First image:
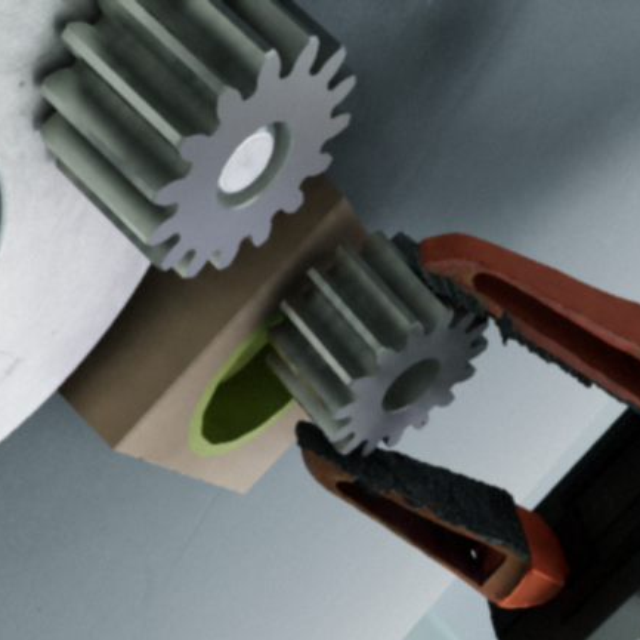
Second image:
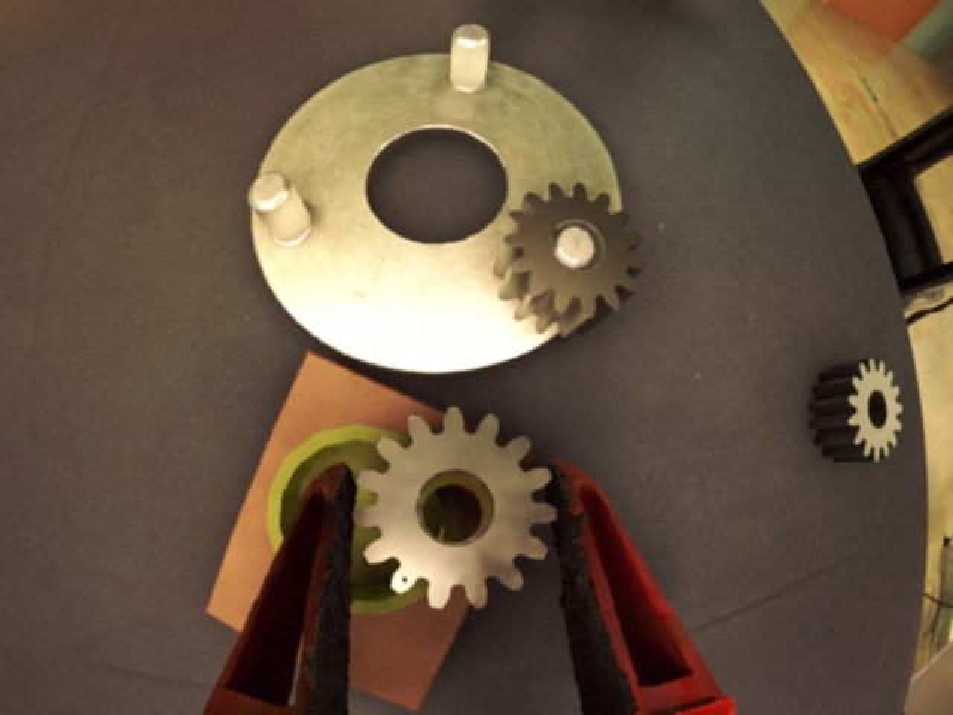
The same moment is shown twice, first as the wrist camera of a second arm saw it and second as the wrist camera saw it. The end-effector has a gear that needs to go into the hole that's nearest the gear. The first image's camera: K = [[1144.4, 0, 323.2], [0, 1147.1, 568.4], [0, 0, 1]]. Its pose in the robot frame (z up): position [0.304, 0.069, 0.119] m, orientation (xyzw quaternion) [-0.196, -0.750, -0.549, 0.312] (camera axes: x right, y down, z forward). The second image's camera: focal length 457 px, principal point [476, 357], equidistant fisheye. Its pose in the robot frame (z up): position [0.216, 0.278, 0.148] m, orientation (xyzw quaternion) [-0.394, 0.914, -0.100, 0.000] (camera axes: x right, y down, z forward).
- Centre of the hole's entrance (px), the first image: [274, 372]
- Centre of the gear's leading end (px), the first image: [343, 308]
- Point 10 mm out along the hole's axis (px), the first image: [303, 401]
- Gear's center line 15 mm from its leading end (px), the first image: [383, 354]
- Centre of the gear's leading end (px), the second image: [452, 513]
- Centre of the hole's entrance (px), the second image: [358, 523]
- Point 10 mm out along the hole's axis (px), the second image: [351, 530]
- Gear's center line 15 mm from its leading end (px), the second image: [454, 510]
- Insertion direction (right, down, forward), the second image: [-0.08, 0.18, 0.98]
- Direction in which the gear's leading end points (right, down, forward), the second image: [-0.07, 0.38, 0.92]
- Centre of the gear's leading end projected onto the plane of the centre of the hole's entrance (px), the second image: [451, 509]
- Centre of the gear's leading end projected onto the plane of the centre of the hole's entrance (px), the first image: [322, 288]
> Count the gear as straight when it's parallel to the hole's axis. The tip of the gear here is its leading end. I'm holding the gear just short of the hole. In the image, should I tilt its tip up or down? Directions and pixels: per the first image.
Down
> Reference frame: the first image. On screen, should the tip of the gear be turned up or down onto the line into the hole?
down
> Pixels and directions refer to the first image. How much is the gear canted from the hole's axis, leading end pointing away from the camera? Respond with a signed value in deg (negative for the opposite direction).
11
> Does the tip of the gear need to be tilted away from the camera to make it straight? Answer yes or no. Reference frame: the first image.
no
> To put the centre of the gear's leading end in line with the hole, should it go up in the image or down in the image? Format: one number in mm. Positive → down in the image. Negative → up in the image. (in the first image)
21.3
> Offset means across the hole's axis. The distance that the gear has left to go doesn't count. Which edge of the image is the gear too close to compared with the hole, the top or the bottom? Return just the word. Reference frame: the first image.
top
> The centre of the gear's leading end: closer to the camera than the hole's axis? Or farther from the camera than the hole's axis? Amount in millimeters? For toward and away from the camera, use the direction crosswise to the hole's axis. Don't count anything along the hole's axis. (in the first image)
14.2 mm closer
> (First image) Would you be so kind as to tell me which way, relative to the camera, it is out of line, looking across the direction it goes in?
Toward the camera
